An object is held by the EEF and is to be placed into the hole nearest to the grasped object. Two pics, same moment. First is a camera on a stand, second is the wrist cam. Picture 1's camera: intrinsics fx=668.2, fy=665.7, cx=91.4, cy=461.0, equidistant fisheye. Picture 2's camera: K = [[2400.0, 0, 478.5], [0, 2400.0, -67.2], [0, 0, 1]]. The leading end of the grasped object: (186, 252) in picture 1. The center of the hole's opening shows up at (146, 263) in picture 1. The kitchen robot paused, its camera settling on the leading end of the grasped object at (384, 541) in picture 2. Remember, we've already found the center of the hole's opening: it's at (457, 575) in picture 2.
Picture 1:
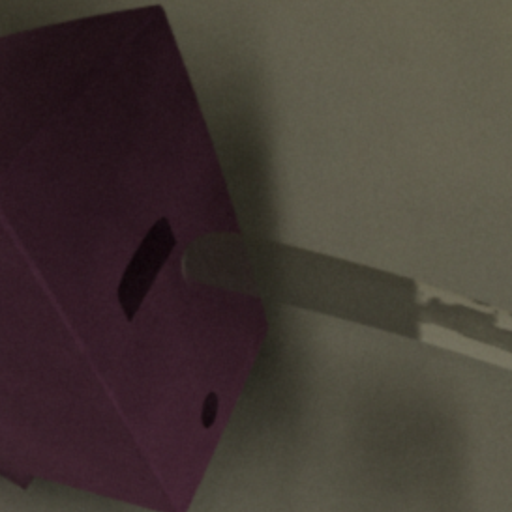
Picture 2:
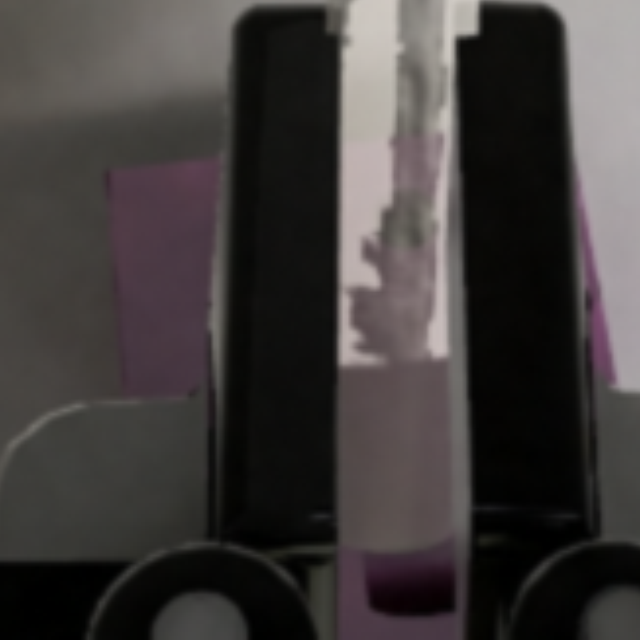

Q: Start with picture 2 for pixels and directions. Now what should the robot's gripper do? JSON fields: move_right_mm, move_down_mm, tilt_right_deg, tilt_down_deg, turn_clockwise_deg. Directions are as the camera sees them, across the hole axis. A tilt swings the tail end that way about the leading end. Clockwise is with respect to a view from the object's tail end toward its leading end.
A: {"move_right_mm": 6.2, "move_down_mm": 2.1, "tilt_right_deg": 0, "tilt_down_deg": 12, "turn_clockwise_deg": -9}

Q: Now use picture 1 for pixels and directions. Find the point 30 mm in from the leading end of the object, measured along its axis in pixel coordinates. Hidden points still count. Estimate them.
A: (405, 315)

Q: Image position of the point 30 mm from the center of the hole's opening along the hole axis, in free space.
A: (379, 286)

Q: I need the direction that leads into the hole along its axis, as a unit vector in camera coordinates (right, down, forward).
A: [-0.81, -0.21, 0.54]

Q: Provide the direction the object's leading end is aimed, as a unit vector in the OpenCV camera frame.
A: [-0.86, -0.34, 0.38]

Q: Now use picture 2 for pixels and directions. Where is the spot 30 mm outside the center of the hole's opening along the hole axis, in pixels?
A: (477, 469)

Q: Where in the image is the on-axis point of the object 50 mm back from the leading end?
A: (398, 189)

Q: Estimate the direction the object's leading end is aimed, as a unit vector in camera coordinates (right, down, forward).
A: [-0.05, 0.67, 0.74]

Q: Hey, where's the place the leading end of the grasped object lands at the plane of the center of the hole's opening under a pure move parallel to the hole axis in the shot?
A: (384, 549)

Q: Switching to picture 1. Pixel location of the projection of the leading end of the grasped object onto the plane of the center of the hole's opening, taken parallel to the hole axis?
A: (171, 251)

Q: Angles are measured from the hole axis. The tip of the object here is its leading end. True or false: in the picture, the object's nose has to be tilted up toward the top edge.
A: False

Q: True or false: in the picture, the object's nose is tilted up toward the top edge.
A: True
